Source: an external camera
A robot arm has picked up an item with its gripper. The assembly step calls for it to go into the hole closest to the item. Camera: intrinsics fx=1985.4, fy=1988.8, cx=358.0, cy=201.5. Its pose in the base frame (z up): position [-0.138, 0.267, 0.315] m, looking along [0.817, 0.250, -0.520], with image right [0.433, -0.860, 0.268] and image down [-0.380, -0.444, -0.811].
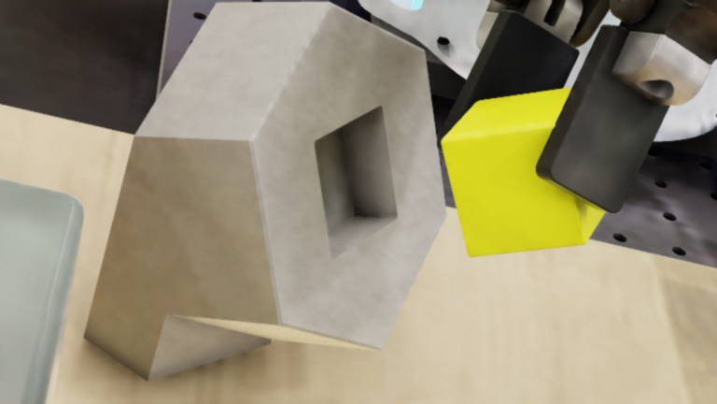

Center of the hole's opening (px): [357, 181]
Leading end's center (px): [471, 178]
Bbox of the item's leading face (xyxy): [439, 99, 502, 259]
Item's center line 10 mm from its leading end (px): [511, 172]
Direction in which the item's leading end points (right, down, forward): [-0.91, 0.11, 0.39]
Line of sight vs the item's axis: 70°
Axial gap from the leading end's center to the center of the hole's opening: 0.033 m
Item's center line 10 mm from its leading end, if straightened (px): [509, 179]
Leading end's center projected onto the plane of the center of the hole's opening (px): [356, 172]
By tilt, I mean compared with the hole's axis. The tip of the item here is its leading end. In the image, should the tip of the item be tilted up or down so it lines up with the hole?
up
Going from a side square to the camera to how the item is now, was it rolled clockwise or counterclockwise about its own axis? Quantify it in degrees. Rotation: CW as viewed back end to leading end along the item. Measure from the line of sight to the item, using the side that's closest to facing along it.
17° counterclockwise
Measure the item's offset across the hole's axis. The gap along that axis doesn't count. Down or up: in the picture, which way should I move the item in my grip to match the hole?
down
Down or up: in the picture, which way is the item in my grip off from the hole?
up
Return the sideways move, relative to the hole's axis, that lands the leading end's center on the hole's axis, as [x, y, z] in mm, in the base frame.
[-0.5, -0.9, -1.9]
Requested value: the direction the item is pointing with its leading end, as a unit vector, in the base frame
[-0.12, 0.83, -0.54]
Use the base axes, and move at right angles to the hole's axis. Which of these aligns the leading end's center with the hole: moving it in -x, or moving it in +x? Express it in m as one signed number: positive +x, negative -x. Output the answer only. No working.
0.000
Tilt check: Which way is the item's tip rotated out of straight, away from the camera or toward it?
The tip is rotated 10° toward the camera.
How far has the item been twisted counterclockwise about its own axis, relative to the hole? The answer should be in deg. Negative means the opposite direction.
2
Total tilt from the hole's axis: 14°
